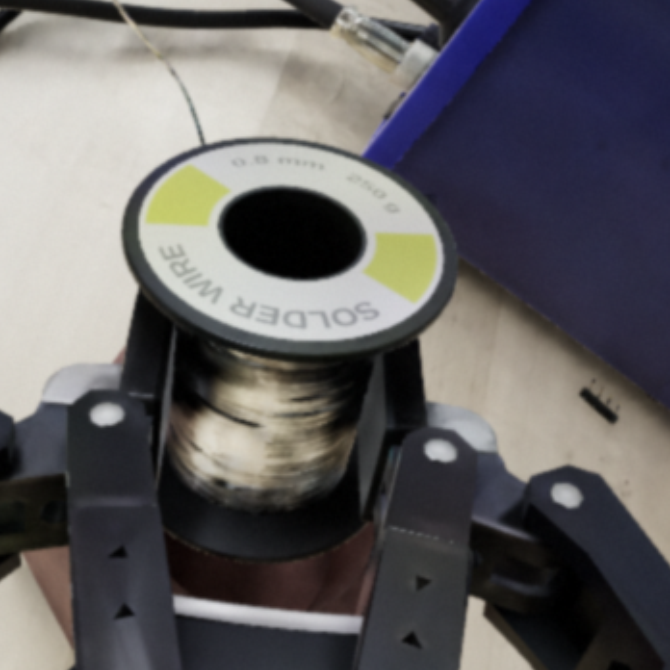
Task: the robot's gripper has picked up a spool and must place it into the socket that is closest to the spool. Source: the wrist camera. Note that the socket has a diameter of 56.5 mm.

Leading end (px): (256, 447)
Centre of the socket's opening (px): (259, 486)
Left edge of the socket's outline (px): (126, 465)
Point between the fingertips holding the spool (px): (273, 324)
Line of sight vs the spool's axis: 40°
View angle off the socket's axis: 28°
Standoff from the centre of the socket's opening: 11 mm
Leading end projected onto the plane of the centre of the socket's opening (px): (237, 466)
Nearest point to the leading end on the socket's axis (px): (279, 468)
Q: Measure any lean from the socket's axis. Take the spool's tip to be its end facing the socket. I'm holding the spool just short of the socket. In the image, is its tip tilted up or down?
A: Down
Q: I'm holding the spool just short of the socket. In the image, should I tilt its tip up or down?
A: Up
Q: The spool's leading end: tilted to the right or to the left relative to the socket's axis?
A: Right
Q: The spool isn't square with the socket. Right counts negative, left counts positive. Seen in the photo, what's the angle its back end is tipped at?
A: 14°
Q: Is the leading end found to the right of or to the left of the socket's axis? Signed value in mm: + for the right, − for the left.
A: -5
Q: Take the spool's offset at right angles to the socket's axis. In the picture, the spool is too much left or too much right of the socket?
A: Too much left
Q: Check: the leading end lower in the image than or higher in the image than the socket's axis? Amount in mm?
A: Higher, 4 mm
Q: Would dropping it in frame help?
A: Yes
